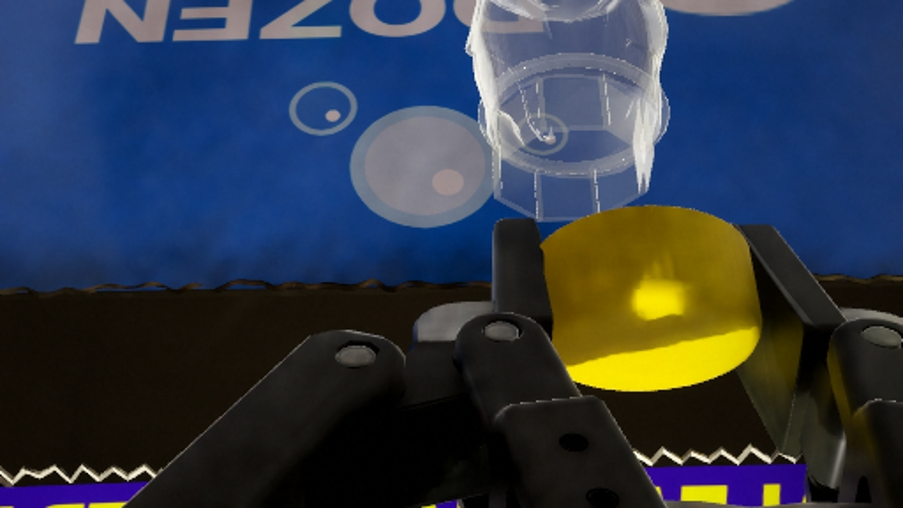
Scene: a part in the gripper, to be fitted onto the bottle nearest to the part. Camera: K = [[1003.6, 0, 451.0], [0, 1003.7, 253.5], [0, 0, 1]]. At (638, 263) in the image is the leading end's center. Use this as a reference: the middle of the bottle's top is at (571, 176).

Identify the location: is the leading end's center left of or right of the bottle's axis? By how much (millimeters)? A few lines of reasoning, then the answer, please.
Leading end at (638, 263), bottle at (571, 176)
Gap along the axis ≈ 22.7 mm
Pushed straight on, it lands at (625, 153)
Its miss has a component of 55.4 px right
Scale that way ≈ 5.69 px/mm
Offset = 55.4 / 5.69 = 9.7 mm
Final answer: Right, 9.7 mm
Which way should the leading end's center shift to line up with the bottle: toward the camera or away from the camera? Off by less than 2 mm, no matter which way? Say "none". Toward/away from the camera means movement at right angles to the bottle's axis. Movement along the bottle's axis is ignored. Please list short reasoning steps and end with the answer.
Leading end at (638, 263), bottle at (571, 176)
Gap along the axis ≈ 22.7 mm
Pushed straight on, it lands at (625, 153)
Its miss has a component of 16.9 px toward the camera
Scale that way ≈ 3.41 px/mm
Offset = 16.9 / 3.41 = 5.0 mm
Final answer: Away
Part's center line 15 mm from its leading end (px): (648, 346)
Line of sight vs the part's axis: 59°
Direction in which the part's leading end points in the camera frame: [0.00, -0.85, 0.53]
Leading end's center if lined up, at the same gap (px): (580, 285)
